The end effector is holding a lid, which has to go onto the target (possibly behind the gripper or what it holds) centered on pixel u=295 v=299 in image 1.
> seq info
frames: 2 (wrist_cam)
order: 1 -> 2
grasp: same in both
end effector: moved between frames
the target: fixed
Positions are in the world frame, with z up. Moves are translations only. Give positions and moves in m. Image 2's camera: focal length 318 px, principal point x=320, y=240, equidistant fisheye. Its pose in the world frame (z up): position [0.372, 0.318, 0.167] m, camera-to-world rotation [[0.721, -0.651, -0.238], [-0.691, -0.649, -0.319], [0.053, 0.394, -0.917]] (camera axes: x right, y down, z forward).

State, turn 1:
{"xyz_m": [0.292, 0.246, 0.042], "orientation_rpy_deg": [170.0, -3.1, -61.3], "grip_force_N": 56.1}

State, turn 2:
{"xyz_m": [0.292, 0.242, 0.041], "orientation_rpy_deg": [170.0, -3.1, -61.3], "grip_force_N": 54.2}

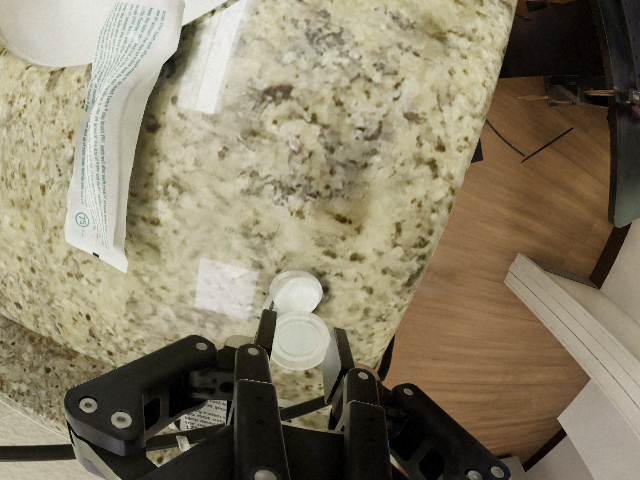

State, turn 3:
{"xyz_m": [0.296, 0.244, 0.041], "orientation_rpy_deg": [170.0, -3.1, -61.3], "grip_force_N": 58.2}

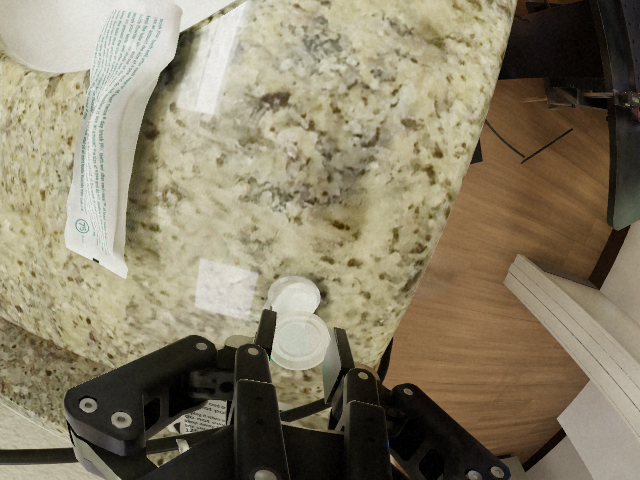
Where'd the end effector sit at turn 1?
[0.292, 0.246, 0.042]

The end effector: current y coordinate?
0.244

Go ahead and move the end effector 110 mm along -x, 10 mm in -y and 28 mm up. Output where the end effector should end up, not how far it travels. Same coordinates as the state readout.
[0.186, 0.234, 0.069]
